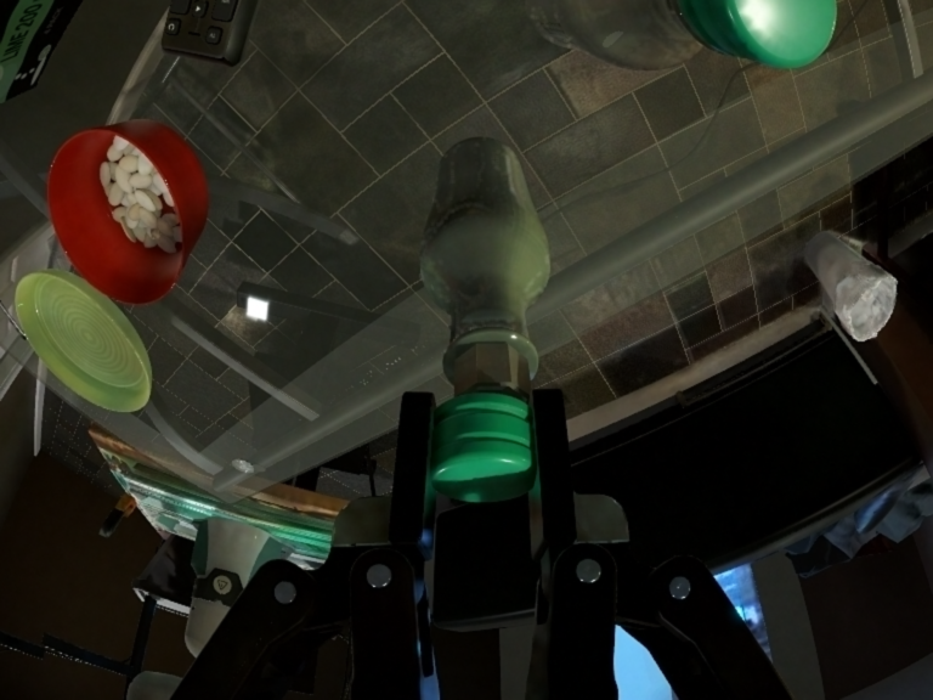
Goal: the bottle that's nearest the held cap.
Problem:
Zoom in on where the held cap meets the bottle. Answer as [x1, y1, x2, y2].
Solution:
[400, 290, 600, 490]
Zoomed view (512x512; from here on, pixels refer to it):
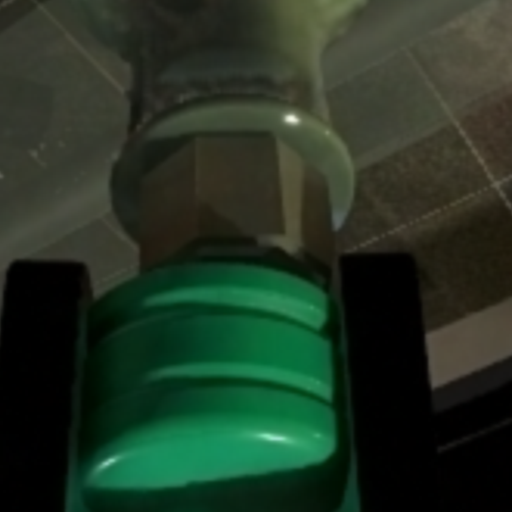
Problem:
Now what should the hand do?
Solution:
Swing the held cap's back end 4.9 degrees towards the camera, pivoting on its leading end. Move the held cap 2 mm right. Then push it straight on.
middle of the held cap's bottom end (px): [213, 338]
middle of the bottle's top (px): [237, 302]
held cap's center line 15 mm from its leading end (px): [215, 481]
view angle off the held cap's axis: 58.5 degrees
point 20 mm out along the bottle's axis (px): [245, 481]
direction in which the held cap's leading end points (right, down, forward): [0.01, -0.75, 0.66]
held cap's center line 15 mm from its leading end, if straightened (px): [216, 474]
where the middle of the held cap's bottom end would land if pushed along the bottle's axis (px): [212, 304]
